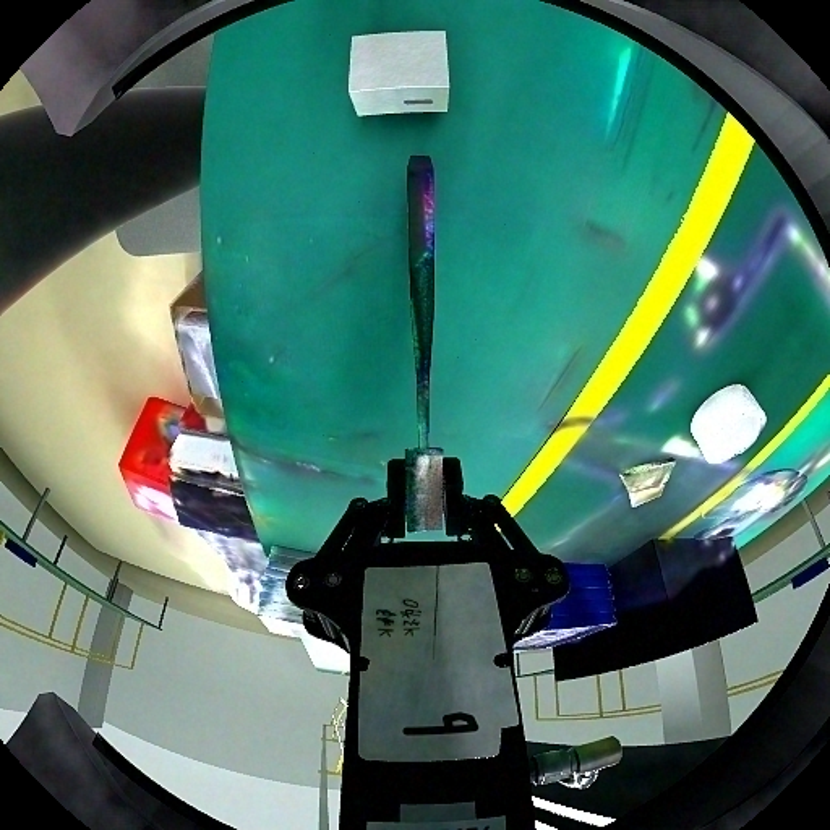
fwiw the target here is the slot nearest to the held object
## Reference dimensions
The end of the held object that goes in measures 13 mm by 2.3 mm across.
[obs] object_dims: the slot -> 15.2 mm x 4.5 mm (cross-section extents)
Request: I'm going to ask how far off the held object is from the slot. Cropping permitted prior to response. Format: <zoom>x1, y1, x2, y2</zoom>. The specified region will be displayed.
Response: <zoom>320, 90, 510, 280</zoom>
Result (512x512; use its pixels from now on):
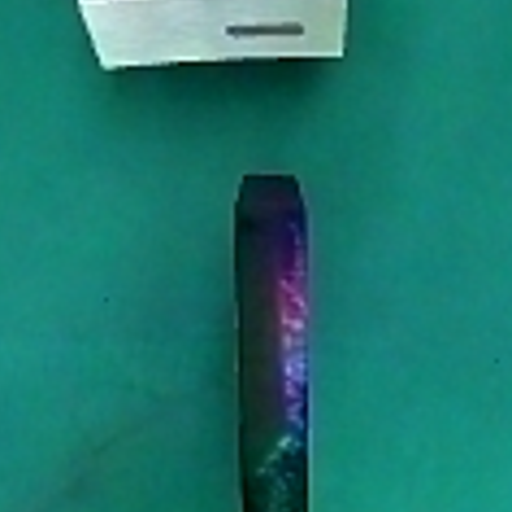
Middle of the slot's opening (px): [267, 30]
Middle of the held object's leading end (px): [269, 177]
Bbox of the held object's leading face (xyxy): [240, 173, 298, 181]
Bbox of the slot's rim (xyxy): [226, 23, 306, 37]
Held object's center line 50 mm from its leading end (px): [274, 417]
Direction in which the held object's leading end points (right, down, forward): [-0.01, -0.99, -0.12]
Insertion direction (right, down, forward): [-0.02, -0.97, -0.25]
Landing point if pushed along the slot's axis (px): [265, 30]

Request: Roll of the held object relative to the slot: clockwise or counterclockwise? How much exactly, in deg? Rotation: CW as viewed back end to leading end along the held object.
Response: Can't tell exactly from this view: probably between 32° clockwise and 3° clockwise. I'd look again from closer, or from another side.

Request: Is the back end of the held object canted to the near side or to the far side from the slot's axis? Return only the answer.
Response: Near side

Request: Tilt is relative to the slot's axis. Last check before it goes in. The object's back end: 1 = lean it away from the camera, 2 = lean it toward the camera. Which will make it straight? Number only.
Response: 1

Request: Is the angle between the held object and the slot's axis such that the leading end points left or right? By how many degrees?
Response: 0°
